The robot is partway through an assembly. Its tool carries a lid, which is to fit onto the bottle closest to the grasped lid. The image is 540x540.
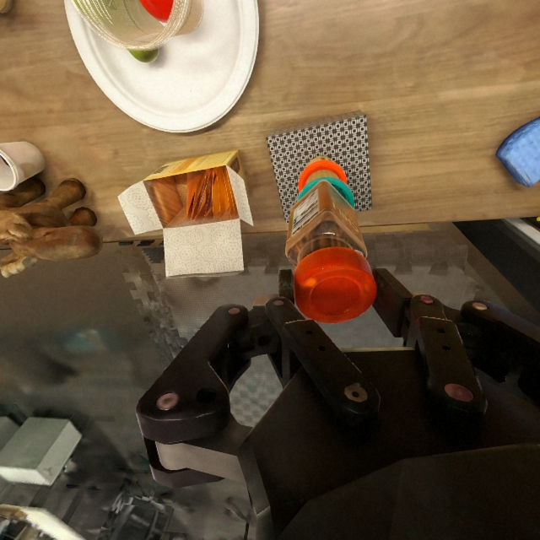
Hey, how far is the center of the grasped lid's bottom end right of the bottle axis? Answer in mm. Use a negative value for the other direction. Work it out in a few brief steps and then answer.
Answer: Leading end at [331, 278], bottle at [327, 273]
Gap along the axis ≈ 12.2 mm
Pushed straight on, it lands at [329, 266]
Its miss has a component of 3.3 px right
Scale that way ≈ 1.67 px/mm
Offset = 3.3 / 1.67 = 2.0 mm
Answer: 2.0
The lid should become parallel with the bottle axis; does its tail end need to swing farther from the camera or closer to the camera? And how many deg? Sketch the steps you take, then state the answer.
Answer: If it were straight, the lid would be seen about 35° from end-on
It's seen about 42° from end-on
Its tail end leans 42 - 35 = 7° farther from the camera, so its leading end points closer to the camera
Answer: 7° closer
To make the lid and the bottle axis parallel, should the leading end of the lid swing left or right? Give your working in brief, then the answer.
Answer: Leading end at [331, 278]
10 mm back along its center line: [333, 290]
If it were straight, that would be at [332, 288]
The difference has a component of 1.6 px right
At about 1.88 px/mm, that's 1.6 / 1.88 = 0.9 mm
Its tail end leans asin(0.9 / 10) = 5° that way, so its leading end points left
Answer: Right
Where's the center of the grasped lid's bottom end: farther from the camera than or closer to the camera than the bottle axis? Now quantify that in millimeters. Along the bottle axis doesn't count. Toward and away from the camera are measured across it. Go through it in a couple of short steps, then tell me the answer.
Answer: Leading end at [331, 278], bottle at [327, 273]
Gap along the axis ≈ 12.2 mm
Pushed straight on, it lands at [329, 266]
Its miss has a component of 6.5 px closer to the camera
Scale that way ≈ 1.37 px/mm
Offset = 6.5 / 1.37 = 4.7 mm
Answer: 4.7 mm closer
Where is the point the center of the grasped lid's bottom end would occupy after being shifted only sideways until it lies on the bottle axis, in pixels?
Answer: [328, 285]
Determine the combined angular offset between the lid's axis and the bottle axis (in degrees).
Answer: 9
